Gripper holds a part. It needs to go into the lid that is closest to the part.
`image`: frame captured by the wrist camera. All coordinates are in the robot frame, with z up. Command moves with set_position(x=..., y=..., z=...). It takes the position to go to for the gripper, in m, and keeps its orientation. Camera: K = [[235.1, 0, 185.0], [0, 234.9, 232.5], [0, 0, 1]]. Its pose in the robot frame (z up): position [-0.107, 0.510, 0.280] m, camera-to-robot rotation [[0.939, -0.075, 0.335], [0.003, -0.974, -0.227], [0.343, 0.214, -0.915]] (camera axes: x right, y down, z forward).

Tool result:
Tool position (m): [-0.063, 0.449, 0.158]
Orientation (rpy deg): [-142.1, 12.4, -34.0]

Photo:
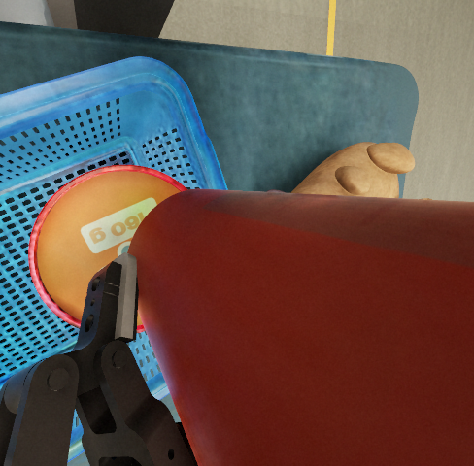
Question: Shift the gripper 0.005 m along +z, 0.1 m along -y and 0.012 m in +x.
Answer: set_position(x=-0.051, y=0.349, z=0.163)
